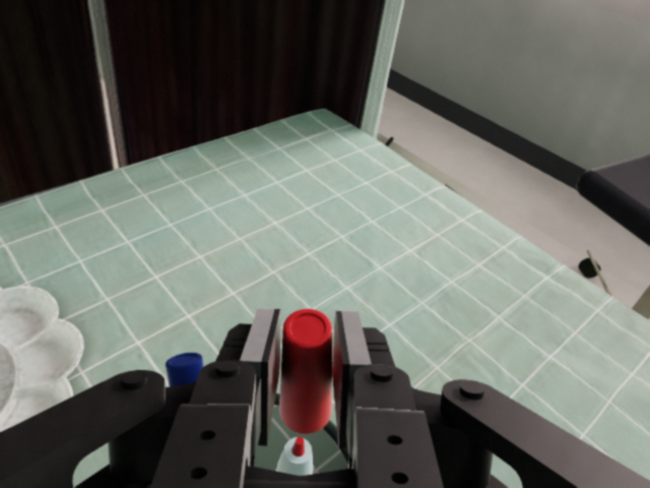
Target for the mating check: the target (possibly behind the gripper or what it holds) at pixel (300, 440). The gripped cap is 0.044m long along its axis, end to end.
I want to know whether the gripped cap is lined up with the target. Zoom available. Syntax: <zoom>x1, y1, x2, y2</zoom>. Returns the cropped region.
<zoom>240, 340, 350, 450</zoom>
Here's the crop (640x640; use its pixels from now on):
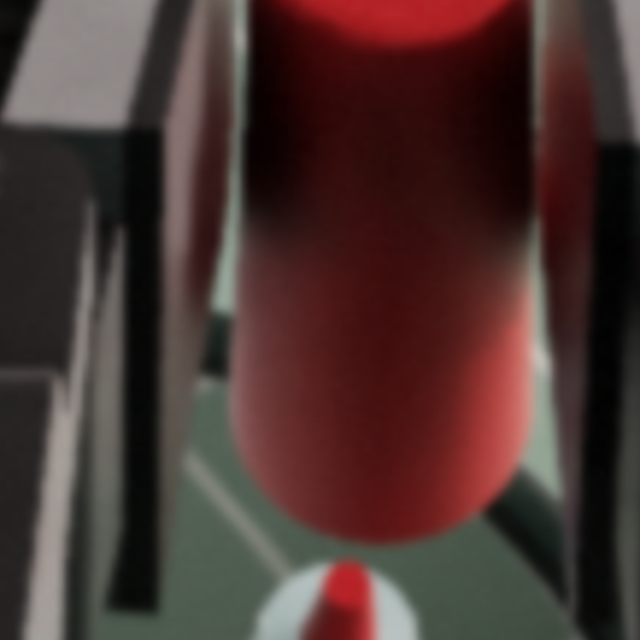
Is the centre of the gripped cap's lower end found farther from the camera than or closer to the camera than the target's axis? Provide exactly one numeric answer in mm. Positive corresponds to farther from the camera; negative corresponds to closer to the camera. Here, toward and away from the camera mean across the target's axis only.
0.0
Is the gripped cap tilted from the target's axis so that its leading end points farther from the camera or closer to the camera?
Farther
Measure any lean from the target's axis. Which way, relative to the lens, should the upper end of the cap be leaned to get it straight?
Away from the lens
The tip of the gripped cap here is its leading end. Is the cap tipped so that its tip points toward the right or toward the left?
Its tip points toward the right.
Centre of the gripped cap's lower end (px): [381, 402]
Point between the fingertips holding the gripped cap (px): [387, 60]
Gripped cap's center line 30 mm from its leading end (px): [388, 100]
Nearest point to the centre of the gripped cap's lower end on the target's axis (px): [380, 402]
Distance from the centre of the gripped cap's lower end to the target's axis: 0.1 mm
